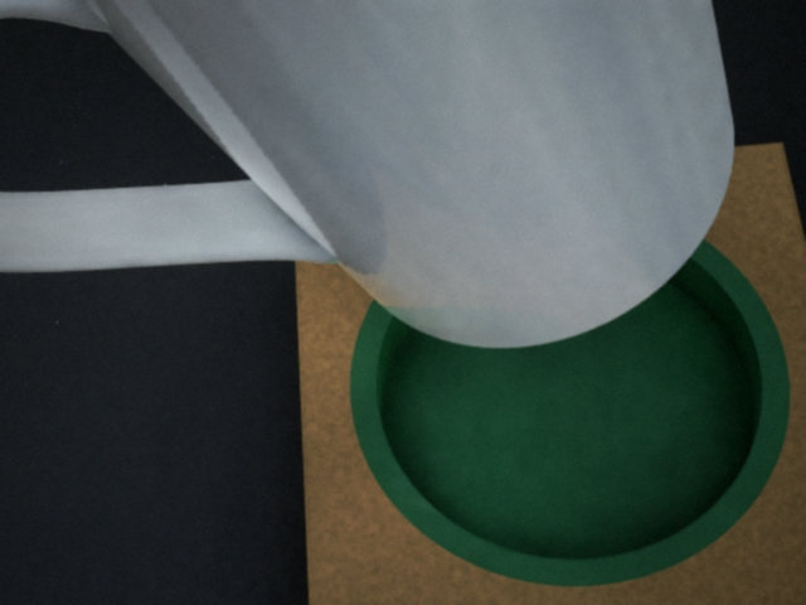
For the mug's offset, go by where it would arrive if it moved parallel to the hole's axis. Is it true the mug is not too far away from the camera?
No
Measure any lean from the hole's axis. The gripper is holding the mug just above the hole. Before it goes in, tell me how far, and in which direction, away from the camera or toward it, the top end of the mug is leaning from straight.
2 degrees, toward the camera
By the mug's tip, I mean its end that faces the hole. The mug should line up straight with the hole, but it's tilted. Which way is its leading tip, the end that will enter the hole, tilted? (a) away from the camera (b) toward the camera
a
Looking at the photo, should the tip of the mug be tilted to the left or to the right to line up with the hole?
To the left.
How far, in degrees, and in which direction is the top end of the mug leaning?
17° to the left
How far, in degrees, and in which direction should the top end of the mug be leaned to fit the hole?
17° to the right
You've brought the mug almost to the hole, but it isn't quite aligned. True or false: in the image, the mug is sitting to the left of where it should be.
True
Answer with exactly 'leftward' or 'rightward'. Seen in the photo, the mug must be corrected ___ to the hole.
rightward
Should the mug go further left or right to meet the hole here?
right
